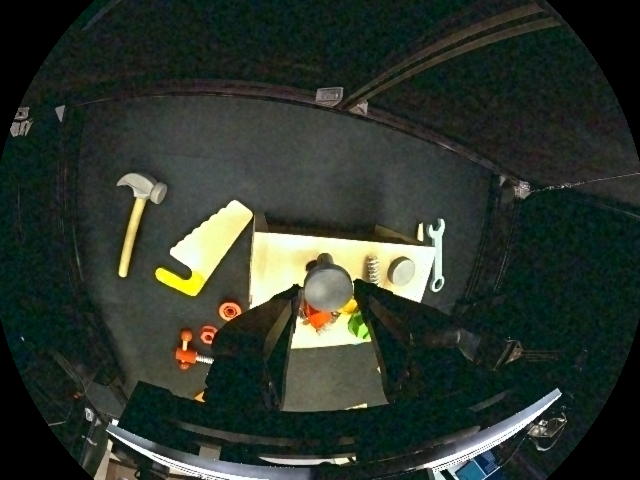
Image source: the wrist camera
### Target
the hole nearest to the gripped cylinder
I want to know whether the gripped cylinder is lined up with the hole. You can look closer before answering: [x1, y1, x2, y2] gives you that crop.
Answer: [280, 210, 380, 310]
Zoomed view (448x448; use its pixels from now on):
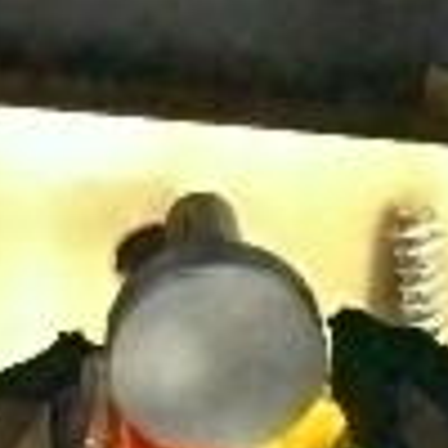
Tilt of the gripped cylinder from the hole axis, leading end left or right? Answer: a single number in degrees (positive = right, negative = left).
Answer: 16
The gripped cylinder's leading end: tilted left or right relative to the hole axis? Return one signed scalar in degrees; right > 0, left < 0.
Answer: 16
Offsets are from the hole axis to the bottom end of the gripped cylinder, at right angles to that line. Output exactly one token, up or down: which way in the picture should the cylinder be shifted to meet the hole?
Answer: down
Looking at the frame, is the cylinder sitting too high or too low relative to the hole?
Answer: Too high
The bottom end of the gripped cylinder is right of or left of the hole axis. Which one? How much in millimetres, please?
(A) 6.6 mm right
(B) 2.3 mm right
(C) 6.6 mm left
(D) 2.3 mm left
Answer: A
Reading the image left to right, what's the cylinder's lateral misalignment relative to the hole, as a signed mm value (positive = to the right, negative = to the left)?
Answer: +6.6 mm
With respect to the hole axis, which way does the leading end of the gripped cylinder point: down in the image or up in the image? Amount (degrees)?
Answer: up, 1 deg
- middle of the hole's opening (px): (152, 261)
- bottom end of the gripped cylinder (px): (201, 224)
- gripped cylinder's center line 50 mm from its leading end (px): (215, 353)
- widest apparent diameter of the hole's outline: 79 px
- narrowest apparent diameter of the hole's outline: 70 px
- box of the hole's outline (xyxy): [114, 224, 190, 297]
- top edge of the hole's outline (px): (152, 224)
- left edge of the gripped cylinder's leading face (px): (164, 224)
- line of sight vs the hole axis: 28 deg
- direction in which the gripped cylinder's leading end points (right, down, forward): [-0.02, -0.30, 0.96]
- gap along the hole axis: 11.3 mm
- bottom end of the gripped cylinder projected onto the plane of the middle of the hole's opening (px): (183, 205)
